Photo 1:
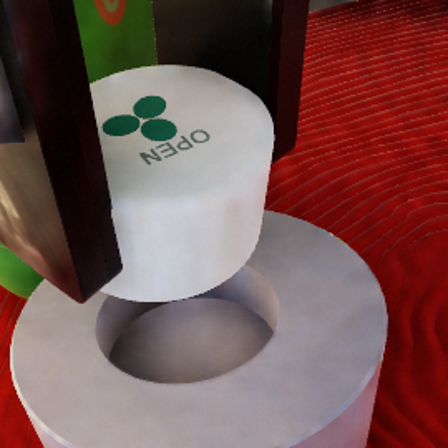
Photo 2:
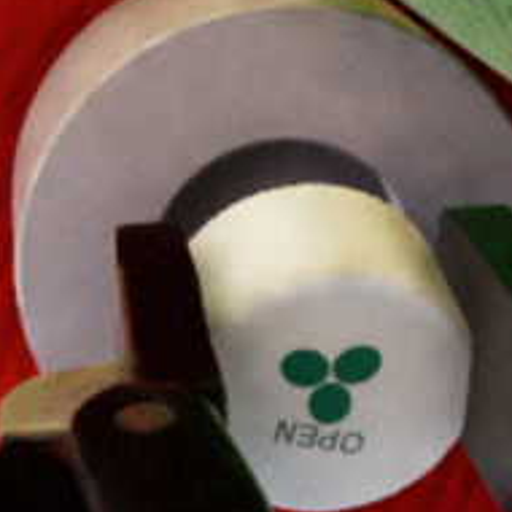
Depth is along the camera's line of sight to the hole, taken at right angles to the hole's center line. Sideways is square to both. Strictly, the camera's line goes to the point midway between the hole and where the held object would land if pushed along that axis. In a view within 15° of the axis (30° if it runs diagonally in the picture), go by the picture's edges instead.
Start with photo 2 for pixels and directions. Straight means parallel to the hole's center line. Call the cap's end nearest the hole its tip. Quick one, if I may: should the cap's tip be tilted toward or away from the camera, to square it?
Away
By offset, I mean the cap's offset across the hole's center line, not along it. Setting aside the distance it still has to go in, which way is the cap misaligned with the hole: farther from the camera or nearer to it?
Nearer
